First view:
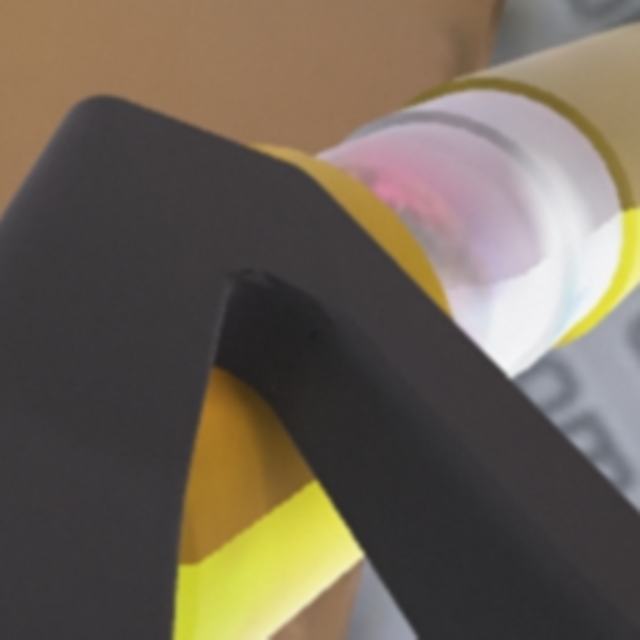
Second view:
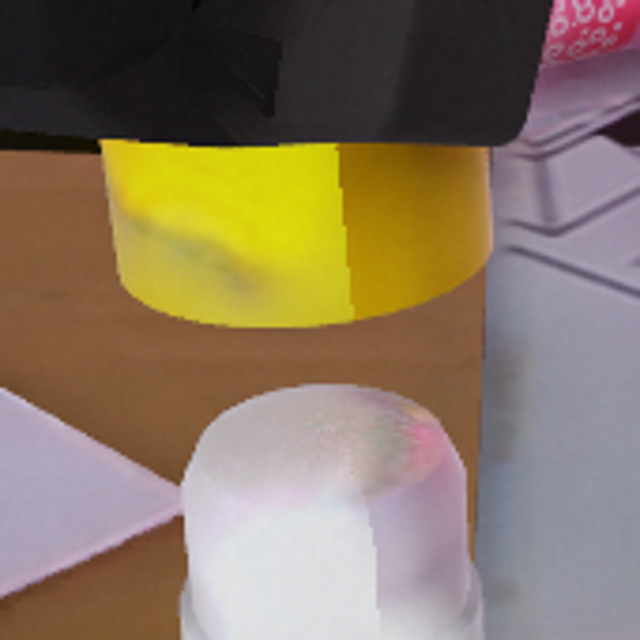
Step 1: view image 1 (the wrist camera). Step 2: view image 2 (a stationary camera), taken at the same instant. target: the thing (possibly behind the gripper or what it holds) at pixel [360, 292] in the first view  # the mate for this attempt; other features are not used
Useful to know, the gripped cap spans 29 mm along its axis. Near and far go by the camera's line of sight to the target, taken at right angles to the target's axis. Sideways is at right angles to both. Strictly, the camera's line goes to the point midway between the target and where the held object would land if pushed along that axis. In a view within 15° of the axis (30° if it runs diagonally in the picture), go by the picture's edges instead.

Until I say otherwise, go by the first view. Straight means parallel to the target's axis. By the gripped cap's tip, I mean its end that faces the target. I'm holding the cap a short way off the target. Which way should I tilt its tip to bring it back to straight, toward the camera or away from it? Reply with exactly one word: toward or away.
away
